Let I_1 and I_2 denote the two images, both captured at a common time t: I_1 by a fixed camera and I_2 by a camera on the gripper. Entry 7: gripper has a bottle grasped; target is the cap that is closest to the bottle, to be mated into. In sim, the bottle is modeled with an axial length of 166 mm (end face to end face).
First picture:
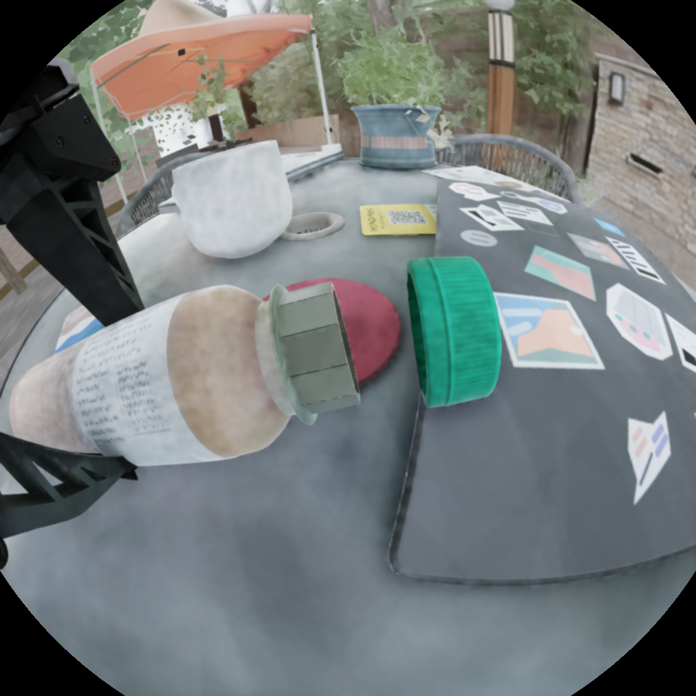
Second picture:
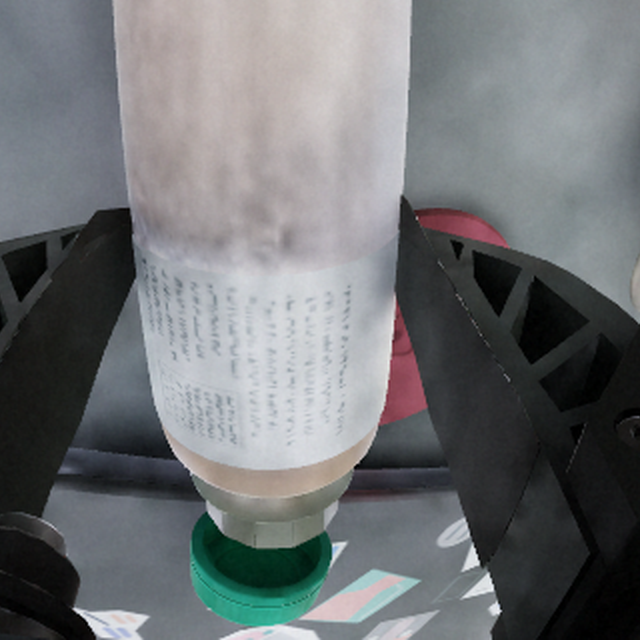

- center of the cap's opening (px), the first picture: (417, 334)
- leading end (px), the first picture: (346, 342)
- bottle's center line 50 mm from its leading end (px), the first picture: (195, 378)
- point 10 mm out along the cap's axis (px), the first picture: (381, 338)
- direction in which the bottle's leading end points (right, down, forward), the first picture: [0.97, -0.23, -0.05]
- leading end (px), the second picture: (272, 498)
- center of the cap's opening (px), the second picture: (262, 543)
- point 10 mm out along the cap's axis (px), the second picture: (266, 521)
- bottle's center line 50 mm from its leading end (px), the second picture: (268, 352)
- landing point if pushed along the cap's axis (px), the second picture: (263, 543)
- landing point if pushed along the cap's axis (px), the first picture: (416, 332)
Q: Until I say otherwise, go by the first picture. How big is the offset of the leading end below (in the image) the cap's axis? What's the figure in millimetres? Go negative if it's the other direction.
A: -0.4
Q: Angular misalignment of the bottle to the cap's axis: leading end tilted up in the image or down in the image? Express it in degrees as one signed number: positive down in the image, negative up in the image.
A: -6
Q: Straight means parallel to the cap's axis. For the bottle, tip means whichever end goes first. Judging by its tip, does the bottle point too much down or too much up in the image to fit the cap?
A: up
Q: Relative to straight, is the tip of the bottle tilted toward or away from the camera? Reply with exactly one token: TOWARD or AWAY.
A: AWAY
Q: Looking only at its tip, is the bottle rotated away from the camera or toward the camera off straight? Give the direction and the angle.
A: Away from the camera, 7°
